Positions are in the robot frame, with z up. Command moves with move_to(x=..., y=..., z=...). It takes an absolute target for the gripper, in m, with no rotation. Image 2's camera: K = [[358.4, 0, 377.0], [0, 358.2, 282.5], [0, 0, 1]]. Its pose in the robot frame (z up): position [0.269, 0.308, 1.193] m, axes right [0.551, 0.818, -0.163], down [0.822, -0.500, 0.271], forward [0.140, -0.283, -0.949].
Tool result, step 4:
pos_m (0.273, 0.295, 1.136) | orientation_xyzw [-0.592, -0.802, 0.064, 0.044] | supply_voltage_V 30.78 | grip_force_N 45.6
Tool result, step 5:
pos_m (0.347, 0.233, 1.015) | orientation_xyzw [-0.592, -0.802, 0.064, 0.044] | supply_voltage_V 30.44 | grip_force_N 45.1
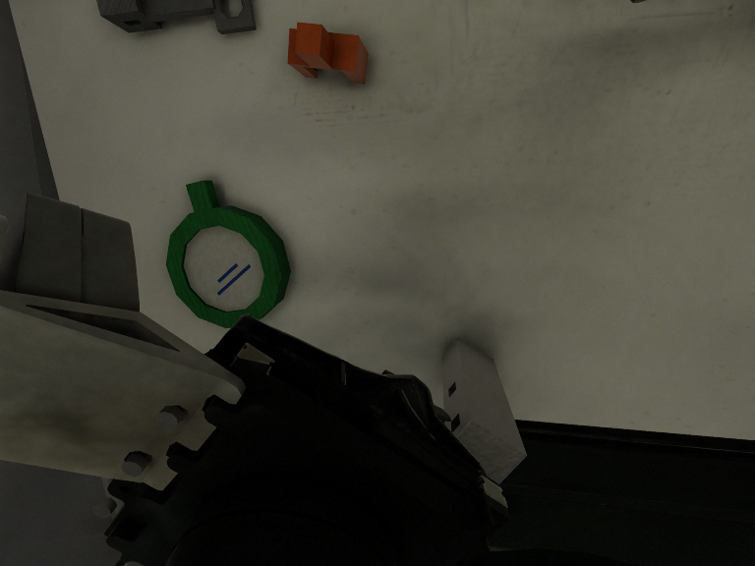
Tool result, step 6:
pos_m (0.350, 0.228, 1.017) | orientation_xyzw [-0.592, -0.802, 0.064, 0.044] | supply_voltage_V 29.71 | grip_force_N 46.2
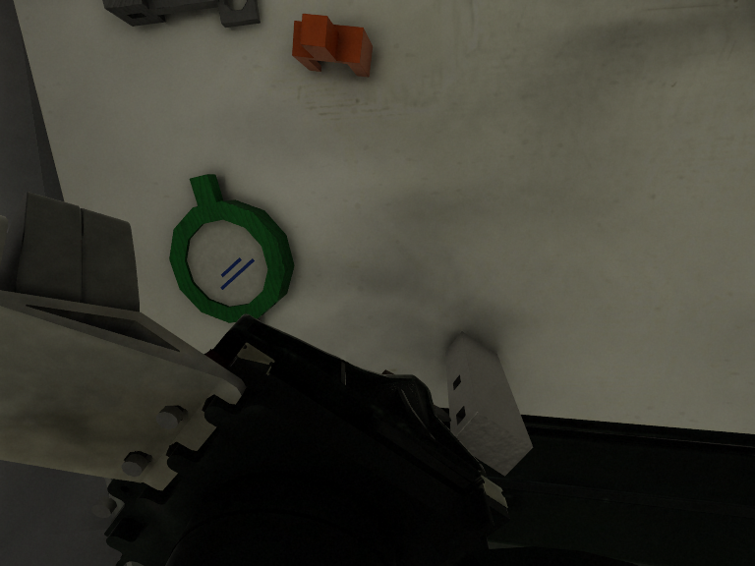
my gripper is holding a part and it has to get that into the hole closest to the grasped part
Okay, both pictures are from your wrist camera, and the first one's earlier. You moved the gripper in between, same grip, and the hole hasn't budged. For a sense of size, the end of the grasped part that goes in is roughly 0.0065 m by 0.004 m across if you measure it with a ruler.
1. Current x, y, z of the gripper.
(0.350, 0.228, 1.017)
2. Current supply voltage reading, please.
29.71 V
